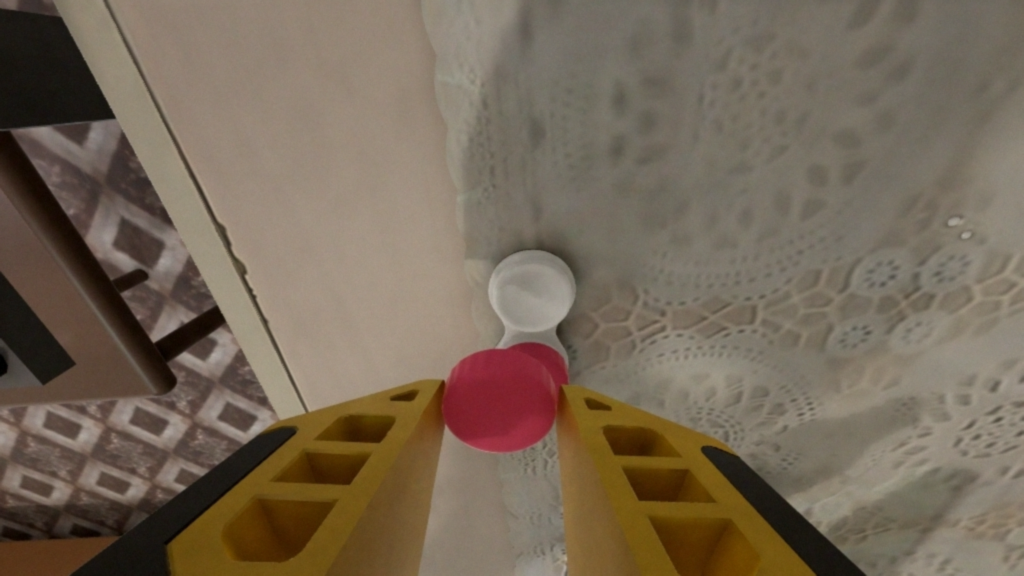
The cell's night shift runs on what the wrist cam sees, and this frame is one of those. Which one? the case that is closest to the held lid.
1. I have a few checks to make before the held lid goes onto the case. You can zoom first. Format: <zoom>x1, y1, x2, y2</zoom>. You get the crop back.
<zoom>330, 220, 630, 520</zoom>
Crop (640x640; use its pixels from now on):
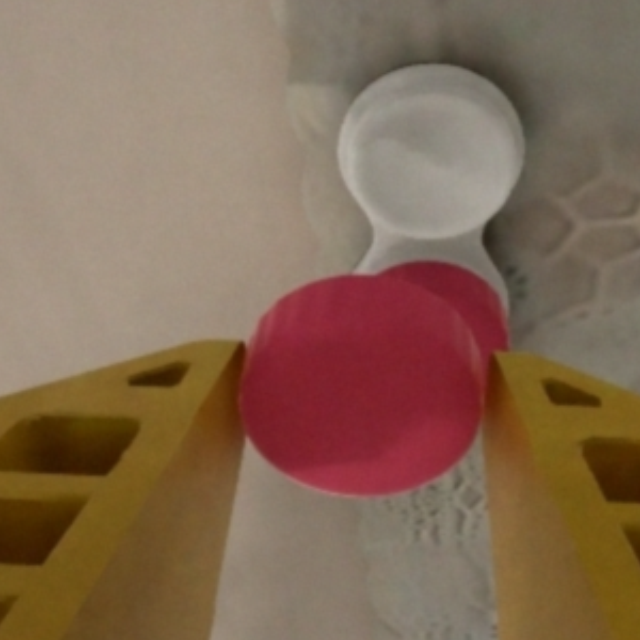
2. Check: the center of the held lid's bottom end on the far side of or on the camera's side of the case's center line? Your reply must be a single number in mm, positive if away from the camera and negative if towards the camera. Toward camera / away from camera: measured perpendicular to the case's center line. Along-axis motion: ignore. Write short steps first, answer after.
Leading end at (363, 366), case at (431, 171)
Gap along the axis ≈ 34.7 mm
Pushed straight on, it lands at (372, 211)
Its miss has a component of 40.3 px away from the camera
Scale that way ≈ 5.42 px/mm
Offset = 40.3 / 5.42 = 7.4 mm
Final answer: 7.4
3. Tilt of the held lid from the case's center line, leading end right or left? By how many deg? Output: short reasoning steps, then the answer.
Leading end at (363, 366)
10 mm back along its center line: (359, 430)
If it were straight, that would be at (360, 430)
The difference has a component of 0.7 px left
At about 8.97 px/mm, that's 0.7 / 8.97 = 0.1 mm
Its back end leans asin(0.1 / 10) = 1° that way, so its leading end points right
Final answer: Right, 1 degree
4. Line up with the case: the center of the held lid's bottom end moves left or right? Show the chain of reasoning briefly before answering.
Leading end at (363, 366), case at (431, 171)
Gap along the axis ≈ 34.7 mm
Pushed straight on, it lands at (372, 211)
Its miss has a component of 59.8 px left
Scale that way ≈ 6.35 px/mm
Offset = 59.8 / 6.35 = 9.4 mm
Final answer: Right
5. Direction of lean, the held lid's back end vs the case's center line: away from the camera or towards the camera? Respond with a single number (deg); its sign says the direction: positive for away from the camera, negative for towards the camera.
0
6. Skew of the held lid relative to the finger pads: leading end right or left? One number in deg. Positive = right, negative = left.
0
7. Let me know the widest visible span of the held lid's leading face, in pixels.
234 px
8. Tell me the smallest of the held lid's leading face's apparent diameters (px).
176 px
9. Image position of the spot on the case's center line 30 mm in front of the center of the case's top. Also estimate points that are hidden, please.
(440, 293)
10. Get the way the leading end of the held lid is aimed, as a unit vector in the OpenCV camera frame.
[0.02, -0.47, 0.88]
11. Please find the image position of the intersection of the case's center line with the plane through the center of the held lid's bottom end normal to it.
(441, 319)
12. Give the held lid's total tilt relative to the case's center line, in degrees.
0 degrees
